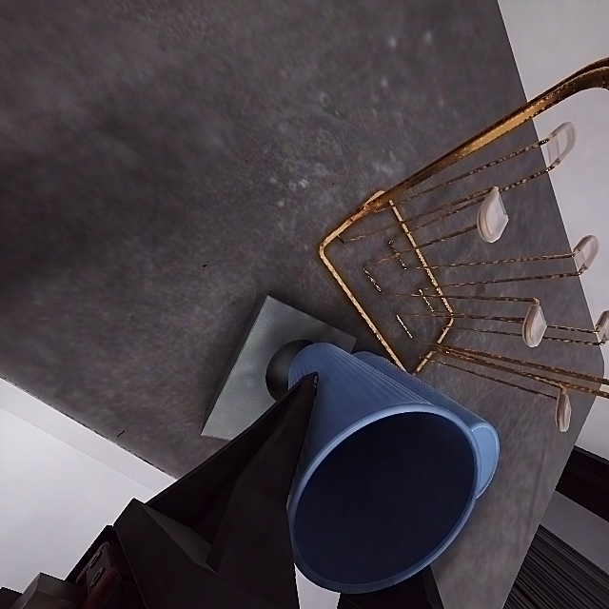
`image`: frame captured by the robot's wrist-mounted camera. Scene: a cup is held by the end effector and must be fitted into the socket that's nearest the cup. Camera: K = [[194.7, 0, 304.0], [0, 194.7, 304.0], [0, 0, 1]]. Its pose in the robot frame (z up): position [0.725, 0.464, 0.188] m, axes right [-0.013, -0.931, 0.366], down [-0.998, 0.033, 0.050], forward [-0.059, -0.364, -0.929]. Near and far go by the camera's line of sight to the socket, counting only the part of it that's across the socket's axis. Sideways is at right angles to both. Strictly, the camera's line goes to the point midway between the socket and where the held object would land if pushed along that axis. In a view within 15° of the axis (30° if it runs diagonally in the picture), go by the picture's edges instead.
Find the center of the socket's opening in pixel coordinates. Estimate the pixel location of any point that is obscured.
(299, 373)
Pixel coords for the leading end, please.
(319, 371)
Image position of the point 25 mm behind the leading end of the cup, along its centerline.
(327, 386)
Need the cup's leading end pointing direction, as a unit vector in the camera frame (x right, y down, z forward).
[-0.20, -0.15, 0.97]
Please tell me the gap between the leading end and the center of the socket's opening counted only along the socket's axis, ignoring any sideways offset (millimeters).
8
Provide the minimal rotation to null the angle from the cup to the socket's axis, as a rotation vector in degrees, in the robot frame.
[10, 5, 0]
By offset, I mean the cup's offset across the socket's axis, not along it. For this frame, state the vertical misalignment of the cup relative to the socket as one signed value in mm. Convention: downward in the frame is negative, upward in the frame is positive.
+13 mm
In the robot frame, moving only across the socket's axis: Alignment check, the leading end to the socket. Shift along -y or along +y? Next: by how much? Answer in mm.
16 mm +y
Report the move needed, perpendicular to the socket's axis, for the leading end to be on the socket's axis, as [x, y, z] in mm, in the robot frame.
[-1.8, 16.2, 0.0]
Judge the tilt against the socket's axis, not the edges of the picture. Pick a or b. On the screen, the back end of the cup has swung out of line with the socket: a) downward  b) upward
a
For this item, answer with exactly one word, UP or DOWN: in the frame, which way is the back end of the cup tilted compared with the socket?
DOWN
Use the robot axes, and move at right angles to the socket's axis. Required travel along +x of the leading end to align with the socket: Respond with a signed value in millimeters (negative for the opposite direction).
-2
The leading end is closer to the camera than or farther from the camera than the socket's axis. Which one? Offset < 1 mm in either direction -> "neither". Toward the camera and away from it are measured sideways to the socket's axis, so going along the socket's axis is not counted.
Farther
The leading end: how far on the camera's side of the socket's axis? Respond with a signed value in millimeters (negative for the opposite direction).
-10
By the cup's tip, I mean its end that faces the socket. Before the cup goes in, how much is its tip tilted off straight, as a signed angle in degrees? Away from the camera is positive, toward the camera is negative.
+2.7°
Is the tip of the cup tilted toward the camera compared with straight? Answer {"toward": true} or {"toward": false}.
{"toward": false}
